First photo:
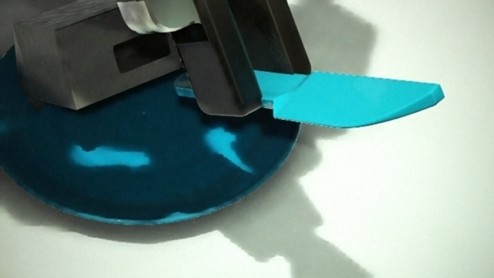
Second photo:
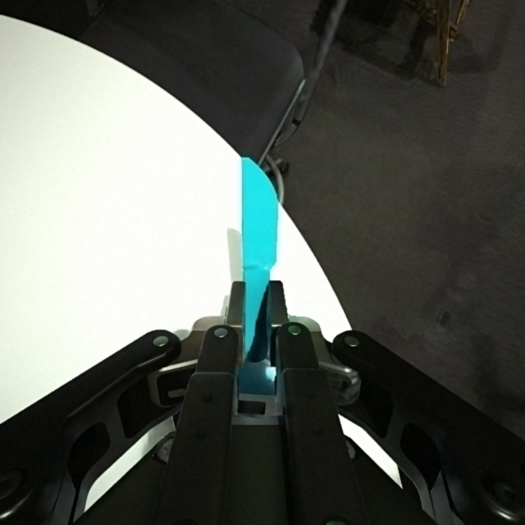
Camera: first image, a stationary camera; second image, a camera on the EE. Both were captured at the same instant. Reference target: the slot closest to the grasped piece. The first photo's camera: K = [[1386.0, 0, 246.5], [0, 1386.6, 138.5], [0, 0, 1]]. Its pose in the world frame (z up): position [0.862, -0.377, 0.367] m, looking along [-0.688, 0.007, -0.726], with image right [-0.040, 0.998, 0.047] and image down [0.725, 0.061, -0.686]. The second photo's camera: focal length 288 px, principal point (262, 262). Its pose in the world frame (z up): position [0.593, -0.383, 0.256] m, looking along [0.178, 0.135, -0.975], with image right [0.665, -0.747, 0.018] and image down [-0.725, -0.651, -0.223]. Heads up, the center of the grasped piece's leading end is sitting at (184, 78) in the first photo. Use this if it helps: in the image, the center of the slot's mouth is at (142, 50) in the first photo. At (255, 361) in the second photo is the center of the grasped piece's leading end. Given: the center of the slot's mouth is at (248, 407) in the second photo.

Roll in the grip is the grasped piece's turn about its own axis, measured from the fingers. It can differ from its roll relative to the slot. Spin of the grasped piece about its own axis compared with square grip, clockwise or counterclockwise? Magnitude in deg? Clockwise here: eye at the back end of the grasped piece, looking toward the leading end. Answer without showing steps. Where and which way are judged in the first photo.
6° counterclockwise
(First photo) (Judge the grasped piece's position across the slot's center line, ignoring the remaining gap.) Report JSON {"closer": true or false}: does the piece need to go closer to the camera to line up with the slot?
{"closer": false}
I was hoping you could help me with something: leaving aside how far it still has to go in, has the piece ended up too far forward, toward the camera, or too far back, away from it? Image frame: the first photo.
forward
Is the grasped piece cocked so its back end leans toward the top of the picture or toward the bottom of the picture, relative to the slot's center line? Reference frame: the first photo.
up
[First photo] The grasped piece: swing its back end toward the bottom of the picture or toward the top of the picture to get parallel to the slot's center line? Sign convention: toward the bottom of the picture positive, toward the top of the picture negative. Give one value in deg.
2
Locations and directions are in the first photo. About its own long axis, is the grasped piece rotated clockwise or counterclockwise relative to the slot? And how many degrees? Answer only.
11° counterclockwise
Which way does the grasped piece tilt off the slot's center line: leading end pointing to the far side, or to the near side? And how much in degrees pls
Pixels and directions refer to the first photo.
1° to the far side
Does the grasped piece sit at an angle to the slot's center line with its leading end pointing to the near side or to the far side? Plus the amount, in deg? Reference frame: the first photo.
1° to the far side
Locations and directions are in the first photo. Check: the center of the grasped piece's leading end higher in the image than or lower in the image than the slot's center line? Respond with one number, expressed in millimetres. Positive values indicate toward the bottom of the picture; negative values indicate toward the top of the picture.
6.1
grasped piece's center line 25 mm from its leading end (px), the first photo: (231, 84)
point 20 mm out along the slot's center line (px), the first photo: (176, 55)
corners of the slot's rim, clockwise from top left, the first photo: (111, 46), (164, 26), (171, 54), (119, 74)
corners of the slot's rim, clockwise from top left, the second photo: (233, 399), (266, 401), (264, 414), (230, 412)
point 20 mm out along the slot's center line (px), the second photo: (248, 377)
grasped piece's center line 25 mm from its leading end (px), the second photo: (256, 321)
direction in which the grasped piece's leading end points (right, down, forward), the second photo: [-0.01, 0.93, 0.36]
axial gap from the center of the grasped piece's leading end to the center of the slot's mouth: 27.1 mm
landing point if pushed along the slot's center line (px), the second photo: (255, 400)
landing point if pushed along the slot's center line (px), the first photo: (136, 69)
